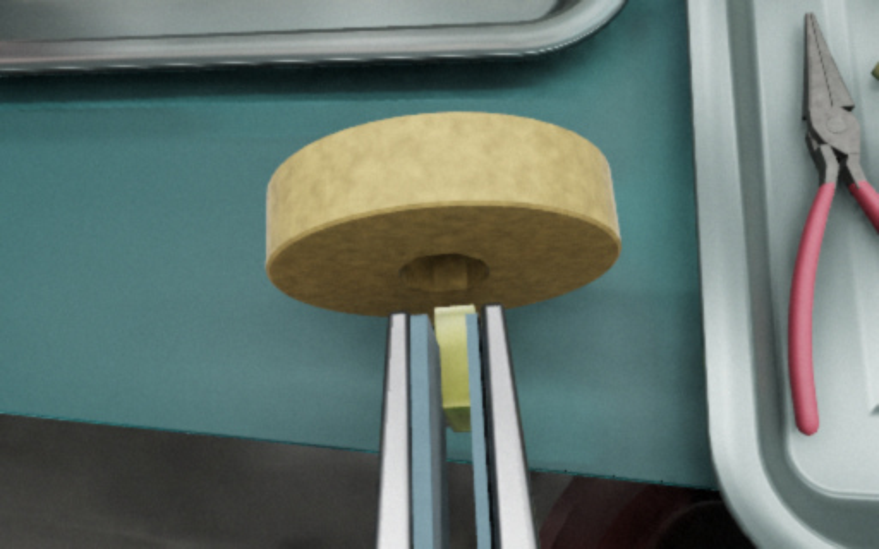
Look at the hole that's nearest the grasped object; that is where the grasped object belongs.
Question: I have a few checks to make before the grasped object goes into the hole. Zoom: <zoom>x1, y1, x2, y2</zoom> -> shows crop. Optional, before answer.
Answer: <zoom>290, 170, 550, 430</zoom>
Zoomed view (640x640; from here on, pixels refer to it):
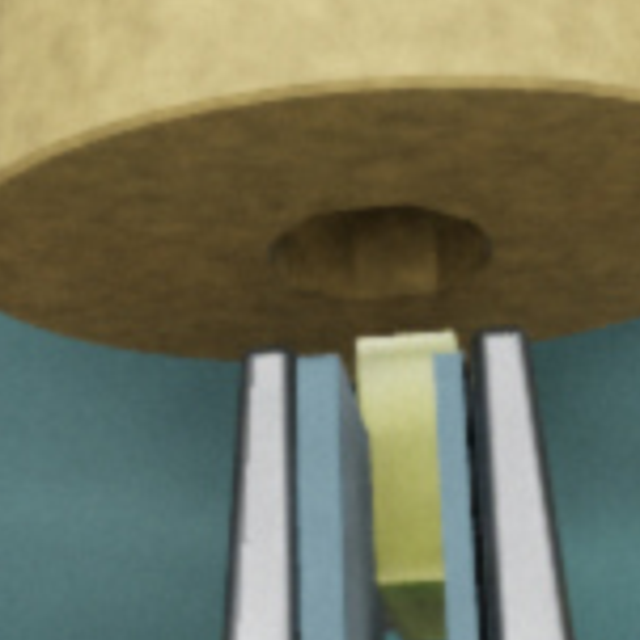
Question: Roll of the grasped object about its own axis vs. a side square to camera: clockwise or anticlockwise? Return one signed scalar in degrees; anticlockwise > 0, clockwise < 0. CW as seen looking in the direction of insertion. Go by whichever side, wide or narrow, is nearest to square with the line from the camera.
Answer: 5
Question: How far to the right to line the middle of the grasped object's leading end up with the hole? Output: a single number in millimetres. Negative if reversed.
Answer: -3
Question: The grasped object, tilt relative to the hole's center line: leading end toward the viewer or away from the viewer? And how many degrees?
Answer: Away, 5°
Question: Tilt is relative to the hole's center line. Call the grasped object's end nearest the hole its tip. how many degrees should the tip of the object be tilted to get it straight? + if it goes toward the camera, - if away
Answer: +5°
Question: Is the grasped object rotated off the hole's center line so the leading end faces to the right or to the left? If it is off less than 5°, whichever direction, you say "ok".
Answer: ok
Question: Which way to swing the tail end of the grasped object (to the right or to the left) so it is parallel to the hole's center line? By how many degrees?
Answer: Right, 1°
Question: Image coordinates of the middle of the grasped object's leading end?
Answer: [421, 382]
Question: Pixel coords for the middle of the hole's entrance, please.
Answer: [381, 255]
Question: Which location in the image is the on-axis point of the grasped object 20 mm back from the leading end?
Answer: [433, 610]
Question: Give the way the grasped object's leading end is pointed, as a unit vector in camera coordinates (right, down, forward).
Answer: [-0.04, -0.92, 0.39]
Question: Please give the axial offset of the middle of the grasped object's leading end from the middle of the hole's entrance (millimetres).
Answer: 12 mm
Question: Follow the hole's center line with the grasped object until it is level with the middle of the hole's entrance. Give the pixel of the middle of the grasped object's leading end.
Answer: [411, 252]
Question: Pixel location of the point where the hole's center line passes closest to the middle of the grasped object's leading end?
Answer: [389, 385]
